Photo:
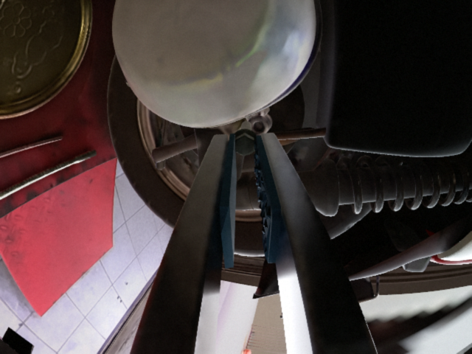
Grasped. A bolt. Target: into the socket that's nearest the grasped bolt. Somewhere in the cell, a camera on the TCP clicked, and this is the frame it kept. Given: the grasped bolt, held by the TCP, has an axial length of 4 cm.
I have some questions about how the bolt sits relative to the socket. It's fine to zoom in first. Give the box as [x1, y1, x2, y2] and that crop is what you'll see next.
[210, 70, 310, 170]
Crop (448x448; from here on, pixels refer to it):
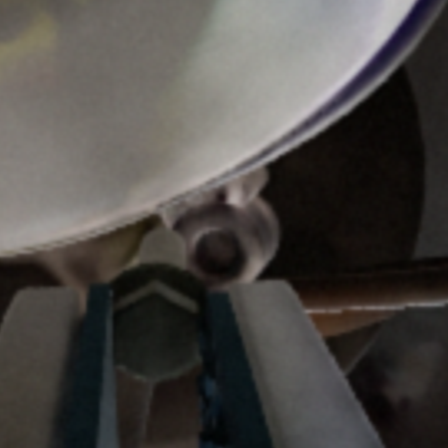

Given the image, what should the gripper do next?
Swing the bolt's back end 11 degrees left and 4 degrees toward the top of the picture, pivoting on its leading end. Move the bolt 3.5 mm right and 3.2 mm toward the bottom of the picture. Then push it straight in.
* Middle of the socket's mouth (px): (213, 251)
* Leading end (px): (163, 248)
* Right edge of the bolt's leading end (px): (186, 248)
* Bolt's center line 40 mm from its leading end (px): (154, 339)

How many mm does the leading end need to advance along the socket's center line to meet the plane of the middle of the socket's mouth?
Unclear from nearly end-on: roughly 16 to 32 mm. A side view would help.
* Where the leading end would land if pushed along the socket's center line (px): (191, 229)
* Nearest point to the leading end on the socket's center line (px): (189, 272)
